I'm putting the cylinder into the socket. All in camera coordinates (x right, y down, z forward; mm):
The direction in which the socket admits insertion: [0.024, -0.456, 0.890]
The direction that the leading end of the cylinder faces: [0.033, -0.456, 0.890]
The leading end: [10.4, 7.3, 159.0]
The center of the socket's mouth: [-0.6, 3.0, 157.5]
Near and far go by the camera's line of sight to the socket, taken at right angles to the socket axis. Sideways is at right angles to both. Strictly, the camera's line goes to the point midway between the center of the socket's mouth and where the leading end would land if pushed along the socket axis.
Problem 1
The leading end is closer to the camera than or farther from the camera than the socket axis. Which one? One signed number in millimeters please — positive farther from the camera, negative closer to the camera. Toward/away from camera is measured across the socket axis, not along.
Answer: 5
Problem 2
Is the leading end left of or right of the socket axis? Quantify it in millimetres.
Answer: Right, 11 mm
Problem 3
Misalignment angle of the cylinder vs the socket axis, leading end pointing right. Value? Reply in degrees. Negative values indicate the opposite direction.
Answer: 0
